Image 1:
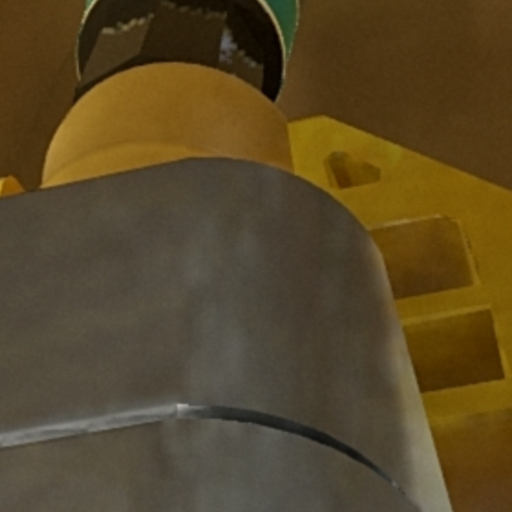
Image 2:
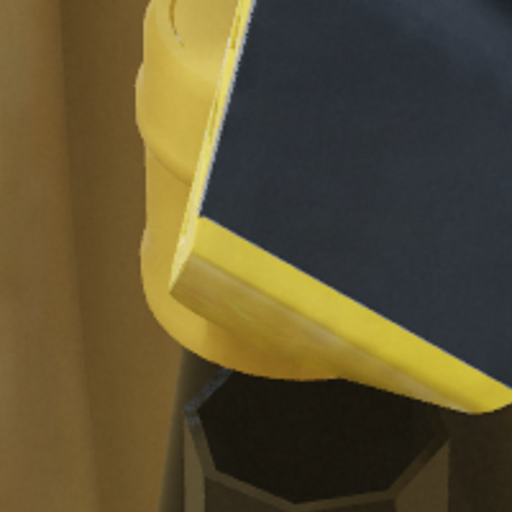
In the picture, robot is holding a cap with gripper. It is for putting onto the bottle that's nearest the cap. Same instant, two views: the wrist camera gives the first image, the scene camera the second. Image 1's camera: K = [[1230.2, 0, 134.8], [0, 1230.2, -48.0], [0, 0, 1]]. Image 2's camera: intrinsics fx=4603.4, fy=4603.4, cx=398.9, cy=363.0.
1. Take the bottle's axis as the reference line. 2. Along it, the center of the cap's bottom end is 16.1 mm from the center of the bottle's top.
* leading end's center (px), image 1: (177, 184)
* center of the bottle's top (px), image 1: (157, 147)
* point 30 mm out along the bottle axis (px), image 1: (128, 258)
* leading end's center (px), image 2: (304, 274)
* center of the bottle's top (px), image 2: (316, 422)
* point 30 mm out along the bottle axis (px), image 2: (314, 201)
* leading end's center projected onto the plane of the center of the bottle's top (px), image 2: (305, 390)
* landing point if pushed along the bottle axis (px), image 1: (188, 130)
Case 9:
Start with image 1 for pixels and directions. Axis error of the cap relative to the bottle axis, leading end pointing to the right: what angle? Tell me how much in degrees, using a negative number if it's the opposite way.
-1
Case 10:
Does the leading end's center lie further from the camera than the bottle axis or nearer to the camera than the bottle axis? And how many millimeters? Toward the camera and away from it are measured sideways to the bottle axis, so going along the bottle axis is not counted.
3.7 mm nearer
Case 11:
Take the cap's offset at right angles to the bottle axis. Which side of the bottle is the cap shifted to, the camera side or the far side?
The camera side, 3.7 mm.
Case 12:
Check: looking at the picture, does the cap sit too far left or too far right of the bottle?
Too far right
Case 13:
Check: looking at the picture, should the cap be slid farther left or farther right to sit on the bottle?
Farther left
